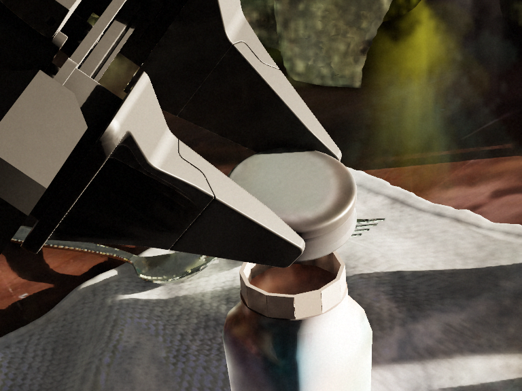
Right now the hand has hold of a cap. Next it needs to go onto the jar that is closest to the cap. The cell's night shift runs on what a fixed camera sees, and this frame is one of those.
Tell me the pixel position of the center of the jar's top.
(292, 267)
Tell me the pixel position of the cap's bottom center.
(290, 218)
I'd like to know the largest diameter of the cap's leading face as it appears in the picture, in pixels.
133
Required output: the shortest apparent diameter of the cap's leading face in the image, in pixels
86
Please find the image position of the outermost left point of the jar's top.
(239, 271)
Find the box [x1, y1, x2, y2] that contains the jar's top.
[240, 240, 344, 296]
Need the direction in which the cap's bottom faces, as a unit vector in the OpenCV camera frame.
[0.02, 0.77, 0.64]
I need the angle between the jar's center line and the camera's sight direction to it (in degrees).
57.7
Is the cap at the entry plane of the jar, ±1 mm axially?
No
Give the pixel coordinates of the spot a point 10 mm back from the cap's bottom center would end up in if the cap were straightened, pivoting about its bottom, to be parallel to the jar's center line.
(288, 190)
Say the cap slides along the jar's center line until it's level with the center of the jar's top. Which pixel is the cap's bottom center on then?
(295, 298)
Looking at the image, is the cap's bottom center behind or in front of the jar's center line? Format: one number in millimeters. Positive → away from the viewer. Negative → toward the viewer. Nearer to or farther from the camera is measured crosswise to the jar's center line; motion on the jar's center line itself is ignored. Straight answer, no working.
-19
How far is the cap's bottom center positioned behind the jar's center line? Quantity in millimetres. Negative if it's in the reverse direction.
-19
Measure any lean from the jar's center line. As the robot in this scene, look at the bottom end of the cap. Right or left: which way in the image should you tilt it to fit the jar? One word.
right
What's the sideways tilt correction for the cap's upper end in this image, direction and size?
Left, 2.6°
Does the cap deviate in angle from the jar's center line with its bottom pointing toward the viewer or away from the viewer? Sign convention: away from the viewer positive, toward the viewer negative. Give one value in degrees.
10.8
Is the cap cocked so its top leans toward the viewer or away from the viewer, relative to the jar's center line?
Toward
